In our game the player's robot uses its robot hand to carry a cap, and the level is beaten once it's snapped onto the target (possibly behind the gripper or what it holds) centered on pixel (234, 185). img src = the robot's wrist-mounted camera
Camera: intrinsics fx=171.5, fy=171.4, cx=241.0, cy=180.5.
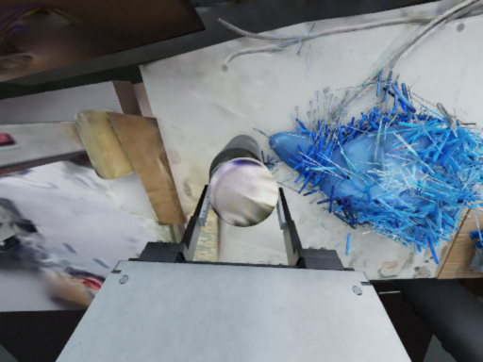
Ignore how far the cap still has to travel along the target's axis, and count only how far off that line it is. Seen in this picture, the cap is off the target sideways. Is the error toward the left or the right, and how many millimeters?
Toward the right, 11.0 mm
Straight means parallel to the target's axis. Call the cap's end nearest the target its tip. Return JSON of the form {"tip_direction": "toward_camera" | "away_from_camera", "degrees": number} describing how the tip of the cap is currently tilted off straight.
{"tip_direction": "away_from_camera", "degrees": 8.1}
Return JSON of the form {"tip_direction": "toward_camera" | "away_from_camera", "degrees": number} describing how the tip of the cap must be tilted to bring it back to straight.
{"tip_direction": "toward_camera", "degrees": 8.1}
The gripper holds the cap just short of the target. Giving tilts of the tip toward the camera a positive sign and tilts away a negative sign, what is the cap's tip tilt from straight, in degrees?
-8.1°
